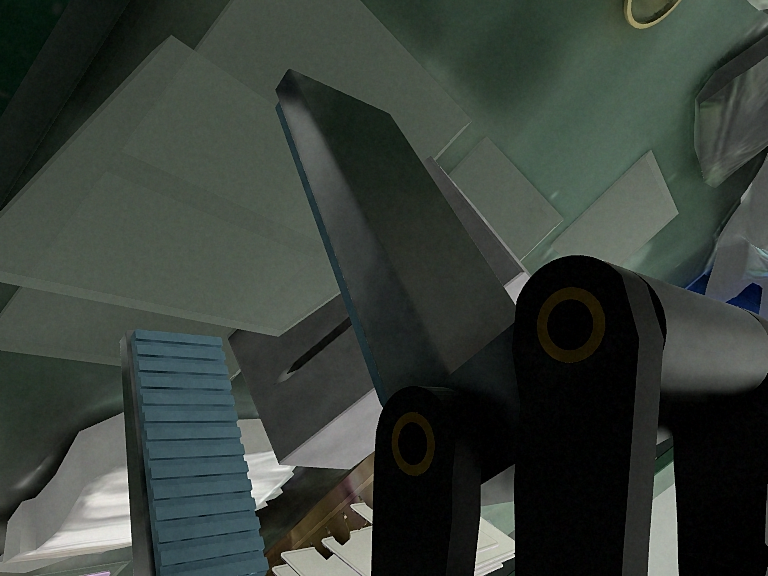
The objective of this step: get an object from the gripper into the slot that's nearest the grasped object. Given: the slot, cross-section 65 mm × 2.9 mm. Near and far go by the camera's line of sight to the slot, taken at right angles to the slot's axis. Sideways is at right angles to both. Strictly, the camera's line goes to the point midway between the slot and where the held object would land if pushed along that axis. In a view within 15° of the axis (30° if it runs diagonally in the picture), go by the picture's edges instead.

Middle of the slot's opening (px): (360, 313)
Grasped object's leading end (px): (355, 282)
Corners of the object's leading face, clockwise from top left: (280, 333), (439, 221), (440, 224), (281, 336)
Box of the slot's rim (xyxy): [286, 247, 439, 374]
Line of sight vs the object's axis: 36.4°
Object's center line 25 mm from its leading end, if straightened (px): (304, 253)
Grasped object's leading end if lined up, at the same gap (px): (334, 300)
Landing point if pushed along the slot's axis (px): (380, 296)

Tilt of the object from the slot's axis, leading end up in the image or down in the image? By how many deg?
5.5° up

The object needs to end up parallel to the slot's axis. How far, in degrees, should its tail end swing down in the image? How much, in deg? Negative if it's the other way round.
-5.5

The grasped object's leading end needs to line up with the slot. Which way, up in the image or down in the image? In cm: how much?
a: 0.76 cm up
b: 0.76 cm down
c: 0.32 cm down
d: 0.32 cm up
b

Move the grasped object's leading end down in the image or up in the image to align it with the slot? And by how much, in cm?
0.76 cm down

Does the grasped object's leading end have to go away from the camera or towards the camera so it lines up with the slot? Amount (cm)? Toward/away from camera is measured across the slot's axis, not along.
0.37 cm away

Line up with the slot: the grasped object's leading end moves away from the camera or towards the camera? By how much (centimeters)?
0.37 cm away

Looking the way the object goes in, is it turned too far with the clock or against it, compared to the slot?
With it

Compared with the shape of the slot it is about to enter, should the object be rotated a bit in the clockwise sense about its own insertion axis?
No
